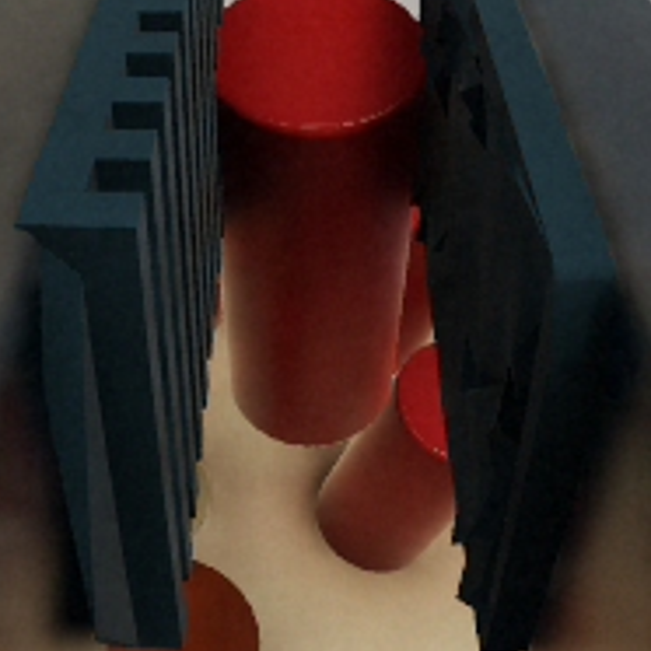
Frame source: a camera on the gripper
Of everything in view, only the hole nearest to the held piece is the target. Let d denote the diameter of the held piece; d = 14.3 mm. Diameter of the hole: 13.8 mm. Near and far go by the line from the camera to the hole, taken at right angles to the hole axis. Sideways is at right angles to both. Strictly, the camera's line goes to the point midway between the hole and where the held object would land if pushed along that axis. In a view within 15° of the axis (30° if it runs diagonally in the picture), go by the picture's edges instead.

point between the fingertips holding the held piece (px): (313, 23)
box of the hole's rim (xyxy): [86, 433, 210, 546]
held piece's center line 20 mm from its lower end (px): (313, 244)
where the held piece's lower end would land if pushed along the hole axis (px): (235, 514)
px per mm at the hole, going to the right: 9.0
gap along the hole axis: 32.2 mm
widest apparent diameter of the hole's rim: 125 px
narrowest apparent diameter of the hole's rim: 111 px
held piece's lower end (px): (310, 378)
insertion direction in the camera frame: [-0.23, 0.70, 0.68]
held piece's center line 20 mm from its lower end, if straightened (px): (379, 249)
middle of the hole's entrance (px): (149, 488)
